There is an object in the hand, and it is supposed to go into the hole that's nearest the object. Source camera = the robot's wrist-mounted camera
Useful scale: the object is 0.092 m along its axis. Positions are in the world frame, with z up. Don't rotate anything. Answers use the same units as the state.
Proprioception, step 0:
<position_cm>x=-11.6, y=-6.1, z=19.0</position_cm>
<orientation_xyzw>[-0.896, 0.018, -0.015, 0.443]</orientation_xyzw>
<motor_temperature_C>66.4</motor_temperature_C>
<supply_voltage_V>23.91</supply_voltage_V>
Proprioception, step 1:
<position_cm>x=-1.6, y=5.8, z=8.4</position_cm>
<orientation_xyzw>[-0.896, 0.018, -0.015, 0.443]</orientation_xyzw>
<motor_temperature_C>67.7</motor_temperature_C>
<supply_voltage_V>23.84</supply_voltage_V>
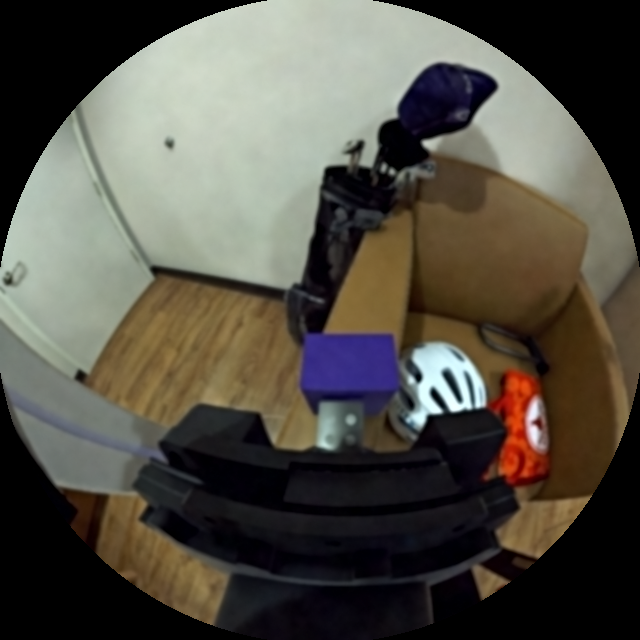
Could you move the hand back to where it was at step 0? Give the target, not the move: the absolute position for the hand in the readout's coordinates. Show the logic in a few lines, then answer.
Now at x=-1.6, y=5.8, z=8.4
Move by x=-10.0, y=-11.9, z=10.6
x: -1.6 - 10.0 = -11.6
y: 5.8 - 11.9 = -6.1
z: 8.4 + 10.6 = 19.0
Final answer: x=-11.6, y=-6.1, z=19.0
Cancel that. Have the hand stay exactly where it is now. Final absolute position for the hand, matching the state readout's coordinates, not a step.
x=-1.6, y=5.8, z=8.4
